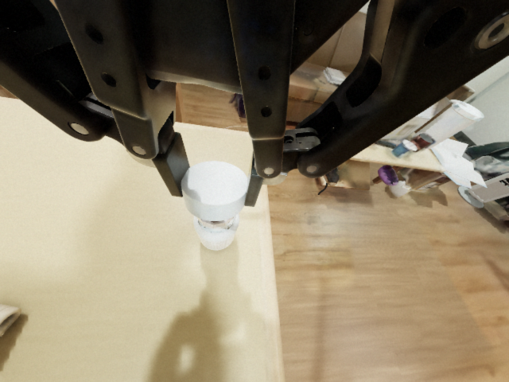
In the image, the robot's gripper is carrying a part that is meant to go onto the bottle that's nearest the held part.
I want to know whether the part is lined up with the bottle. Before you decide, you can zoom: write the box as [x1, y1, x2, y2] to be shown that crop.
[150, 150, 280, 280]
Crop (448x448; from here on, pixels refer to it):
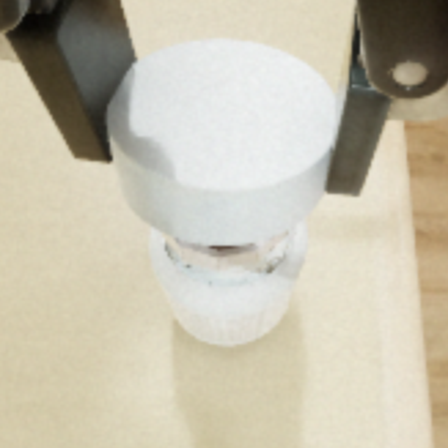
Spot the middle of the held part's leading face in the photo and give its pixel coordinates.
(228, 160)
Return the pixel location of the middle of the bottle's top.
(226, 189)
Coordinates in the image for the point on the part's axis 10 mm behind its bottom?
(228, 127)
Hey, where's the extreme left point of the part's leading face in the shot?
(116, 163)
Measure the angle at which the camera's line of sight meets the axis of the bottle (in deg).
25
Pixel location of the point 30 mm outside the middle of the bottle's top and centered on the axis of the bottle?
(224, 132)
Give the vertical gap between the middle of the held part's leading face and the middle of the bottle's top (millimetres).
29.6
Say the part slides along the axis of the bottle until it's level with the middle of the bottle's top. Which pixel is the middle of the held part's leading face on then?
(230, 213)
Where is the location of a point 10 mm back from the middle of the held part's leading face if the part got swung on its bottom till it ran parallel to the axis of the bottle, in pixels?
(227, 137)
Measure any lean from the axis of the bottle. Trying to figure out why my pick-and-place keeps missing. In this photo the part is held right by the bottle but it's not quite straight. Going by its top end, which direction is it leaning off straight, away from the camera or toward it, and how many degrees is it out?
Away from the camera, 15°
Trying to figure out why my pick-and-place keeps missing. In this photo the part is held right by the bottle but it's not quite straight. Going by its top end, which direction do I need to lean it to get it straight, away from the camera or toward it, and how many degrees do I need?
Toward the camera, 15°
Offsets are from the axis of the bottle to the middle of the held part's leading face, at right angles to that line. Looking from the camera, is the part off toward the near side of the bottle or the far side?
Near side
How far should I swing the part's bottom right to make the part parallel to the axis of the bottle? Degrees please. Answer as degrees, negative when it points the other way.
+2
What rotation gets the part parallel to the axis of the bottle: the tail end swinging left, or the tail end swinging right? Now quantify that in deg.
2° left
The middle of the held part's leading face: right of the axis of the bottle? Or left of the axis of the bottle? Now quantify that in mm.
0.6 mm right
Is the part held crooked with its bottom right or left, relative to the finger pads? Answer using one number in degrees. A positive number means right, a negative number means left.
0
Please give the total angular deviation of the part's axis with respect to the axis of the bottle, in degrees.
15
